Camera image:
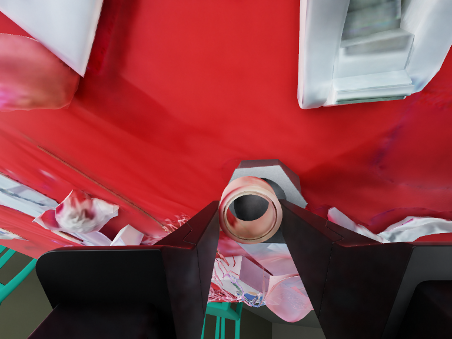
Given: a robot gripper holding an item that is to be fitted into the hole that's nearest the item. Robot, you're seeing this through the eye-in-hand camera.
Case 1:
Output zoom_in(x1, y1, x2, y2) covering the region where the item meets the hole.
zoom_in(210, 130, 330, 250)
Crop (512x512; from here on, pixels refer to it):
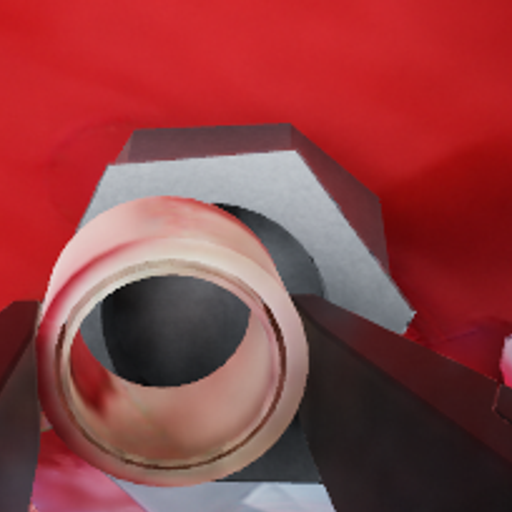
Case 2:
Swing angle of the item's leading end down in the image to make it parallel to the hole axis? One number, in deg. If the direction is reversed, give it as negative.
16
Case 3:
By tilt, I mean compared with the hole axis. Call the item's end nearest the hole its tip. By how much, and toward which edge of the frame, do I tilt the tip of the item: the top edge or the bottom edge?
16° toward the bottom edge
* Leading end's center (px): (163, 307)
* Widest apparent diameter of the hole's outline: 237 px
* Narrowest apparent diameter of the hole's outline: 225 px
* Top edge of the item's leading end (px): (164, 194)
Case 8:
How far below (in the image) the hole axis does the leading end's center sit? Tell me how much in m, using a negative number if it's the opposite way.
-0.0028
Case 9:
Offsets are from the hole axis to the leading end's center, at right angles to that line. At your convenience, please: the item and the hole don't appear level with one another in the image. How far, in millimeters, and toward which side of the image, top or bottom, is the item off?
Toward the top, 2.8 mm
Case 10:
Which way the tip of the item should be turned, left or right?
It should be turned to the right.
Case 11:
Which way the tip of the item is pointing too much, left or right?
It points too much to the left.
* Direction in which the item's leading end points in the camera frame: [0.07, -0.27, 0.96]
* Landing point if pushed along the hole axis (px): (168, 299)
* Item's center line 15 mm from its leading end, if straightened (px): (150, 327)
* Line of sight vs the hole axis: 11°
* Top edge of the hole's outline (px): (211, 202)
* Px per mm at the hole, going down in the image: 6.1
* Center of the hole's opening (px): (212, 318)
